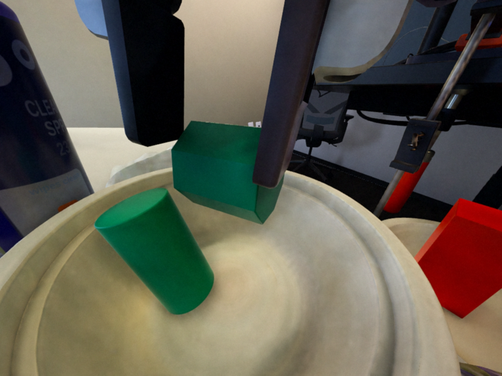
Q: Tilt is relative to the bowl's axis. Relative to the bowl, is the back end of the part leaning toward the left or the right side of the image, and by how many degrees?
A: Toward the right side, 2.9 degrees
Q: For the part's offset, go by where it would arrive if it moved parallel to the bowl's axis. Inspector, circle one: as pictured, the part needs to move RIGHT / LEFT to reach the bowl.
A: Left
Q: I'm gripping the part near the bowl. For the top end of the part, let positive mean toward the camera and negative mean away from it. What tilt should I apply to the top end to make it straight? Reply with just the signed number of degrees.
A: 8.3
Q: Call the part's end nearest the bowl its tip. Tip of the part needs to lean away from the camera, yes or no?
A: Yes
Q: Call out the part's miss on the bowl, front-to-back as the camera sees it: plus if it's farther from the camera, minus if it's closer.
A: +6.4 mm
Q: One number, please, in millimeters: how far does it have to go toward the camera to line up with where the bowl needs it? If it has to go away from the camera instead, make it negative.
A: +6.4 mm
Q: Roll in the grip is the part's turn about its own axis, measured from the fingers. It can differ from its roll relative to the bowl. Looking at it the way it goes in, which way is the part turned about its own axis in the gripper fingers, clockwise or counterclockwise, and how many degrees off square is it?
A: 6.0° clockwise
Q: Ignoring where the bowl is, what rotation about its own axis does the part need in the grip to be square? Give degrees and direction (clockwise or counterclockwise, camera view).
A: 6.0° counterclockwise
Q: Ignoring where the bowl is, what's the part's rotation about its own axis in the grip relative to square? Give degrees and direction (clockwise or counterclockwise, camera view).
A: 6.0° clockwise
